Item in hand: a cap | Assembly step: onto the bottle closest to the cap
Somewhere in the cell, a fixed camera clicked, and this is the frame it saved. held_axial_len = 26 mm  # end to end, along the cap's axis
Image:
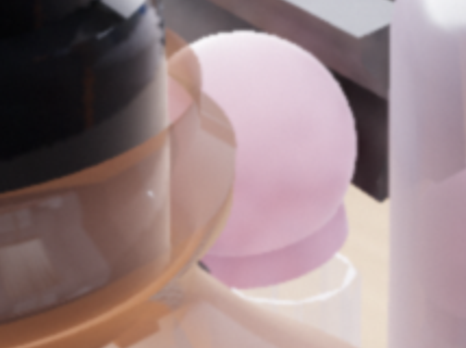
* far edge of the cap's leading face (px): (267,204)

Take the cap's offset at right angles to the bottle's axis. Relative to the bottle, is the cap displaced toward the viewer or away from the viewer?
Toward the viewer

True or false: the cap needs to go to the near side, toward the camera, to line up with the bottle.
False
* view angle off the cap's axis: 60°
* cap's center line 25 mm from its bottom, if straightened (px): (264,35)
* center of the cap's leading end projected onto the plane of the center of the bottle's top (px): (270,276)
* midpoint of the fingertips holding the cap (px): (277,161)
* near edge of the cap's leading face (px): (271,287)
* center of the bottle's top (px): (284,271)
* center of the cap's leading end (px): (269,243)
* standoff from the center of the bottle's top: 4.3 mm

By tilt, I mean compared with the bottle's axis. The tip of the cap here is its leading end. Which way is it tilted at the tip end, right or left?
right

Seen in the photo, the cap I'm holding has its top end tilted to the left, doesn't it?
Yes

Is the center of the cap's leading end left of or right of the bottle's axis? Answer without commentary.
left

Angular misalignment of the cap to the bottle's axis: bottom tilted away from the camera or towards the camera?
away

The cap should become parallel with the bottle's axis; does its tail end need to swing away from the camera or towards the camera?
away
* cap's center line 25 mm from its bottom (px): (216,48)
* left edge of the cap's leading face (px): (190,259)
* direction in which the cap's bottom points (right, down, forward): [0.22, 0.82, 0.53]
